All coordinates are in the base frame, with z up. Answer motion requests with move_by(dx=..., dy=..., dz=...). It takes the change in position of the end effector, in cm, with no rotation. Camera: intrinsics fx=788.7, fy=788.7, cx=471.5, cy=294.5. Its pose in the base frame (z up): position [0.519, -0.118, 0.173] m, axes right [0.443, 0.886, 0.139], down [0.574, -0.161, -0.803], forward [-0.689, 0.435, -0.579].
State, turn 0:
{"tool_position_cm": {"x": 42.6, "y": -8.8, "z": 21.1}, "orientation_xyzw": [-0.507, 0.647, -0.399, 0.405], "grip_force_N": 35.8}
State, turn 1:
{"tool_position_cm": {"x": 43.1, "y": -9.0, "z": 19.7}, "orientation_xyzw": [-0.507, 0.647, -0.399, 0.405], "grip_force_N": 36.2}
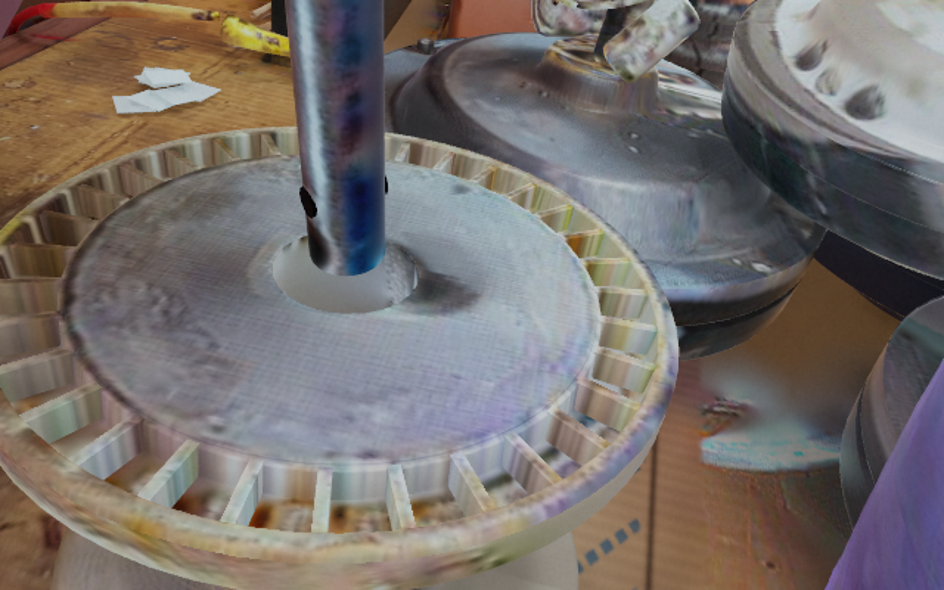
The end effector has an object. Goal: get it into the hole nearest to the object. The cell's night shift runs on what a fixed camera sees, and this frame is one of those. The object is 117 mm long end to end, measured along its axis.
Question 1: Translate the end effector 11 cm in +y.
move_by(dx=0.0, dy=11.0, dz=0.0)

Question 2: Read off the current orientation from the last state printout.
[-0.507, 0.647, -0.399, 0.405]
